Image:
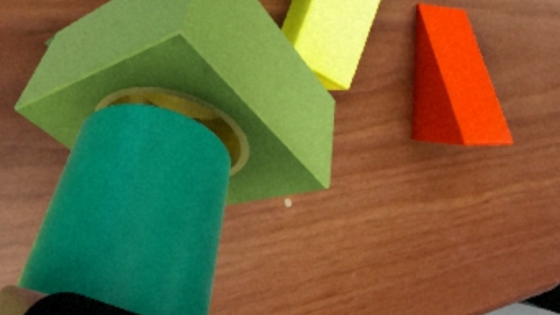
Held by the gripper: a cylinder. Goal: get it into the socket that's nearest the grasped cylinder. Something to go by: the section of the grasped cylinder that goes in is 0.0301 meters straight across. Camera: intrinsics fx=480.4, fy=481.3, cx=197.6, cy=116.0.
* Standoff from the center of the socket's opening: 0.0078 m
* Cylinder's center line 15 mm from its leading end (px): (135, 221)
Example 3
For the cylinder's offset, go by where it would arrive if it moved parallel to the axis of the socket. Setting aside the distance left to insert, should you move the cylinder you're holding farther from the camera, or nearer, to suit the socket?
Farther
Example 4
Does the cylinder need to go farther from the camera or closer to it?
Farther from the camera, by 7.0 mm.
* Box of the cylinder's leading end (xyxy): [80, 100, 231, 190]
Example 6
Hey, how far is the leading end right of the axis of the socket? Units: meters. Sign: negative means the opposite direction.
-0.0022
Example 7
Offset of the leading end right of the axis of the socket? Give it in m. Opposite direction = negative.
-0.0022
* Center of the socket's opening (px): (170, 140)
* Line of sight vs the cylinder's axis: 58°
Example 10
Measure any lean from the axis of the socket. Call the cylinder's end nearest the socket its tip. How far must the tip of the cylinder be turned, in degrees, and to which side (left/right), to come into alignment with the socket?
2 degrees, right
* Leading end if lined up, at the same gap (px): (160, 171)
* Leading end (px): (155, 151)
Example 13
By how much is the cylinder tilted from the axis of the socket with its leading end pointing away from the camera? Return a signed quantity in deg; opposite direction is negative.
1
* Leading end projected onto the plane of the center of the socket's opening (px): (165, 119)
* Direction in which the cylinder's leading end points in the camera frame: [0.18, -0.78, 0.60]
